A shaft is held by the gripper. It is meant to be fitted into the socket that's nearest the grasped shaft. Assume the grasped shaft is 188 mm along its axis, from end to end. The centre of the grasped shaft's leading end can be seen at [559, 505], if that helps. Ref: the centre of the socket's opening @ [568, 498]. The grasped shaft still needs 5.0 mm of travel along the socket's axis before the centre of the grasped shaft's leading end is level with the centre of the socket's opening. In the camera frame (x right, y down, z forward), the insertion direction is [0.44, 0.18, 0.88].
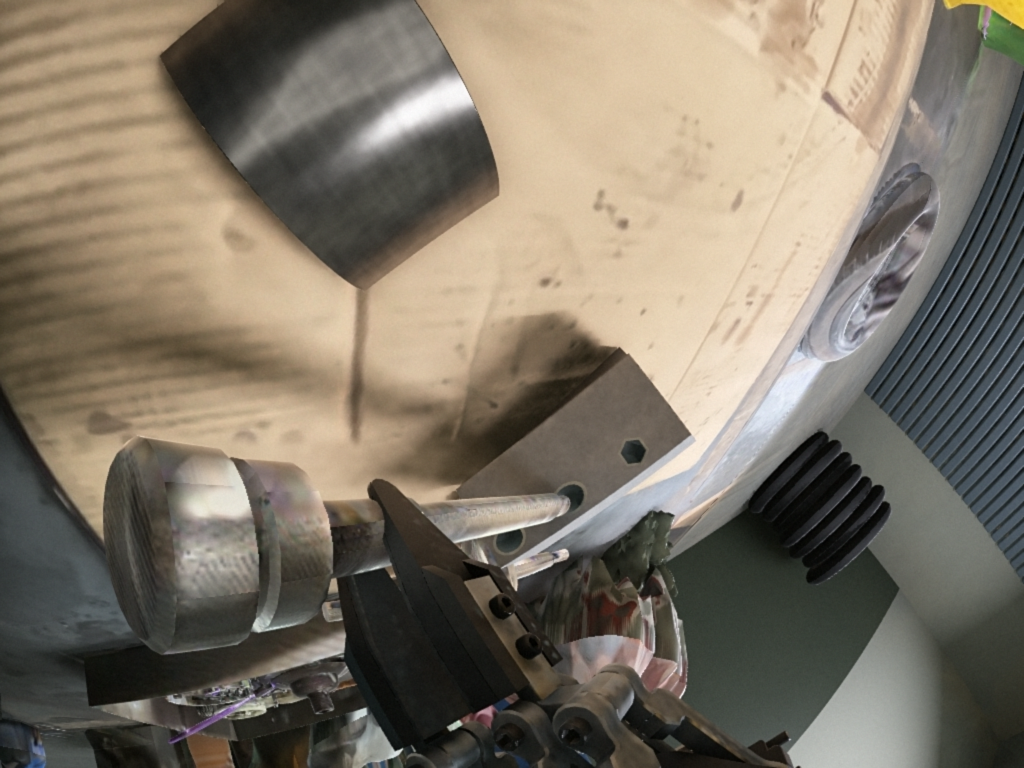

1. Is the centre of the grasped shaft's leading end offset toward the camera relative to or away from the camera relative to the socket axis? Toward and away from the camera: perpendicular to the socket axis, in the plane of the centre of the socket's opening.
Away
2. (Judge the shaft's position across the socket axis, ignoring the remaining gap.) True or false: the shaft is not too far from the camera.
False
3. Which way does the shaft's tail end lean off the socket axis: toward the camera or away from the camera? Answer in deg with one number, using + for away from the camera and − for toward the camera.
1
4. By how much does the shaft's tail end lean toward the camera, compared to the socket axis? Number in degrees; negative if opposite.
-1
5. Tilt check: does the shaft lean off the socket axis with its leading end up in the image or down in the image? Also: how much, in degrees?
0°
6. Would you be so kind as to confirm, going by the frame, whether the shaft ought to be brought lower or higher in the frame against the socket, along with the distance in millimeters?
Higher, 3 mm
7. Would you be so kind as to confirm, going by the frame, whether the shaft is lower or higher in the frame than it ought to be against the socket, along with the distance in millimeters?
Lower, 3 mm
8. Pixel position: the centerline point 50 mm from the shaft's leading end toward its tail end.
[513, 513]
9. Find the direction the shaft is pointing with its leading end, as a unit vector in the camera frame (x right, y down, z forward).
[0.45, 0.18, 0.87]
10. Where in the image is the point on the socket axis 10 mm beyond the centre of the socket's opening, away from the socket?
[562, 500]
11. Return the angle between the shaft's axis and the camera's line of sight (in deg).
21°
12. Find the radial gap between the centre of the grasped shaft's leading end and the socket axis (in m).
0.004 m
